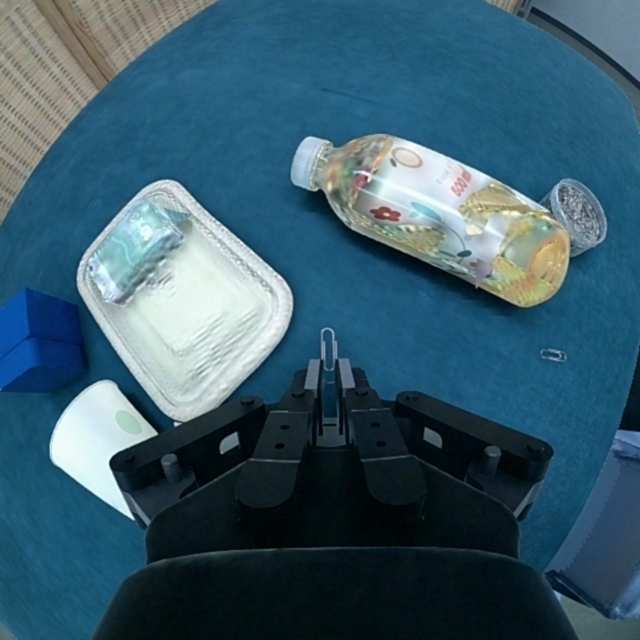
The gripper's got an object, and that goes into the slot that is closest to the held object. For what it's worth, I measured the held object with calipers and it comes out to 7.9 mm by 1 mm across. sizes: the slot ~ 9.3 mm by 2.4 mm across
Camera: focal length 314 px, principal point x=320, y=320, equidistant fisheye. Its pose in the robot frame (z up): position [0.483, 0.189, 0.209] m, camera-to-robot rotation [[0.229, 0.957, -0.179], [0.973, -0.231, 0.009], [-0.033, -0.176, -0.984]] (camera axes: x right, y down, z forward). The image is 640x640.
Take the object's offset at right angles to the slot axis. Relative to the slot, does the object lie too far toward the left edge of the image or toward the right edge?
It lies too far toward the right edge.
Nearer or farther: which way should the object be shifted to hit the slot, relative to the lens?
Nearer
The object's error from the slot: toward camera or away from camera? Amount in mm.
Away from camera, 5 mm.
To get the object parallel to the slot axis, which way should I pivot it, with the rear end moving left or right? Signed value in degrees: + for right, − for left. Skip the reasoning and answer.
0
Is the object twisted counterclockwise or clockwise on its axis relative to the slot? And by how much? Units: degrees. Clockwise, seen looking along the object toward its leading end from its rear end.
Unclear from this view: probably between 8 degrees clockwise and 22 degrees counterclockwise. I'd look again from closer, or from another side.
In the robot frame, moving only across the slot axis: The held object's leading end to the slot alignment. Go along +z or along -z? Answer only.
+z
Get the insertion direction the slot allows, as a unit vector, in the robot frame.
[0.91, -0.20, -0.37]
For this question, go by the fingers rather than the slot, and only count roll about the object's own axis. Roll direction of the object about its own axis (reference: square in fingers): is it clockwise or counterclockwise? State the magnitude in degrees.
Unclear from this view: probably between 12 degrees clockwise and 18 degrees counterclockwise. A closer look or another angle would help.
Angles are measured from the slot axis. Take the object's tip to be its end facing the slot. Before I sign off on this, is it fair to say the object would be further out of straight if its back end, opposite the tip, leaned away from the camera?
Yes
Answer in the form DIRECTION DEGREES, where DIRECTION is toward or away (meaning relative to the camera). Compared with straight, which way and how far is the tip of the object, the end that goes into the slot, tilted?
toward 12
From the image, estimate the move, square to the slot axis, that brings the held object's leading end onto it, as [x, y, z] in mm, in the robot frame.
[1.3, -1.9, 4.2]
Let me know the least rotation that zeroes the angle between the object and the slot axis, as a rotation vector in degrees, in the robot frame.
[2, 12, -1]
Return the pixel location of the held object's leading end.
x=329, y=383
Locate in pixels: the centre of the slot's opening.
x=327, y=425
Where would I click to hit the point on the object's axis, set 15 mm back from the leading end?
x=329, y=354
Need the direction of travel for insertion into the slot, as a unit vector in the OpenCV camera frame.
[0.03, 0.98, 0.20]
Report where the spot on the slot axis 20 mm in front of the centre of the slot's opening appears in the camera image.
x=326, y=390
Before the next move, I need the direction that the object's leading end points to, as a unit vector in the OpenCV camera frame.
[0.03, 1.00, -0.02]
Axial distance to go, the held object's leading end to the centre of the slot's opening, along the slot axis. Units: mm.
22 mm
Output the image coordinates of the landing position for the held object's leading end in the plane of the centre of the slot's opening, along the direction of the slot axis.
x=330, y=420
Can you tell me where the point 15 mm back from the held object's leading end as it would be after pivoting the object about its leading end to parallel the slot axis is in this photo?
x=329, y=356
